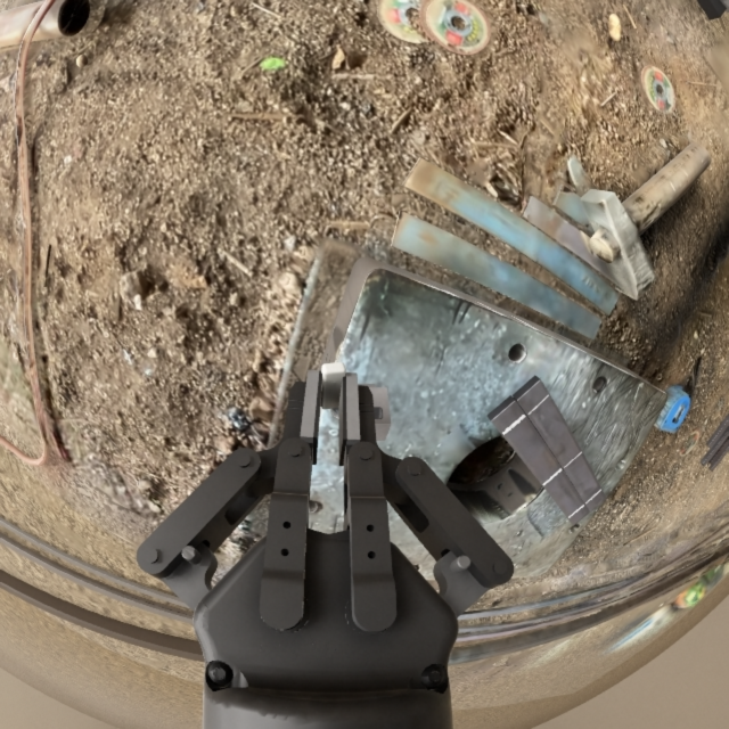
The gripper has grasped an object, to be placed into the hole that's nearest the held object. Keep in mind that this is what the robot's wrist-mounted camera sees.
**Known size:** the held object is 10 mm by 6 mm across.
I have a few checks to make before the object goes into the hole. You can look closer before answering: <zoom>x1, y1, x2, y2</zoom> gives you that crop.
<zoom>210, 270, 410, 470</zoom>
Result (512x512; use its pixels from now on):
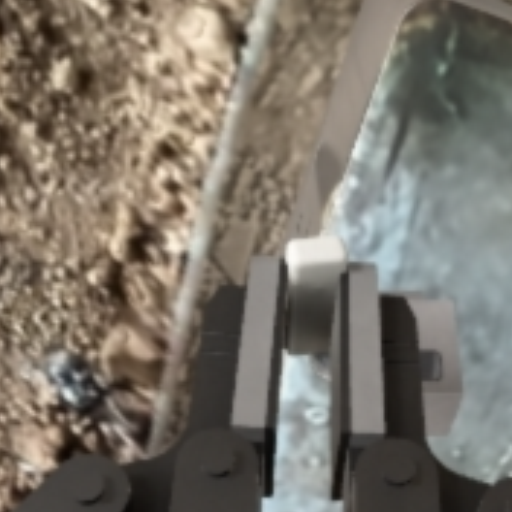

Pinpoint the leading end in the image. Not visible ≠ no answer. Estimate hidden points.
[309, 344]

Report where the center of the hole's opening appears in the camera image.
[414, 365]

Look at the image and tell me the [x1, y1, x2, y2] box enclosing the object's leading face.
[282, 329, 336, 359]

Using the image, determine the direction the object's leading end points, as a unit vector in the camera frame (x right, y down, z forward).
[-0.13, 0.67, 0.73]

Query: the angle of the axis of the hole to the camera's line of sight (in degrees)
31.3

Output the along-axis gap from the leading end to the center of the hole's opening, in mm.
11.9

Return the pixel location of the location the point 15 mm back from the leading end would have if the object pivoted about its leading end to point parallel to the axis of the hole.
[312, 300]

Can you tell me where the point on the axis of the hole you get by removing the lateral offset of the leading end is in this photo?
[421, 334]

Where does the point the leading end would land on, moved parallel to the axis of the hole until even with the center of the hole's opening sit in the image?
[307, 375]

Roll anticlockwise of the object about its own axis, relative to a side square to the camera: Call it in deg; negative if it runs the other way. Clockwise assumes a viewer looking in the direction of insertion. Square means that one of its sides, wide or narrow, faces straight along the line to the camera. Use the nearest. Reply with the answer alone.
16.6

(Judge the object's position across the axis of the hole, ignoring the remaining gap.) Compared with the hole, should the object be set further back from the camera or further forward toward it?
Further back

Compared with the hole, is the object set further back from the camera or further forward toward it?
Further forward

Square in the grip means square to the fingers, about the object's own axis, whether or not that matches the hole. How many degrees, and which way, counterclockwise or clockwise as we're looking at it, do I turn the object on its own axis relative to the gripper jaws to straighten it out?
14.2 degrees clockwise

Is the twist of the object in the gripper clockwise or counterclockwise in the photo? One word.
counterclockwise

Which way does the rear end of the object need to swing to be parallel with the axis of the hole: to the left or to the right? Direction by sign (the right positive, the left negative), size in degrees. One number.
-0.1

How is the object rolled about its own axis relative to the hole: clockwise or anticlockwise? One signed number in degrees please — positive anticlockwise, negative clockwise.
12.0

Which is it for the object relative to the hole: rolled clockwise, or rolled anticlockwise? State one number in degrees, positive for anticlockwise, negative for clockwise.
12.0

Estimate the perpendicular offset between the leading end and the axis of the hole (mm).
22.2
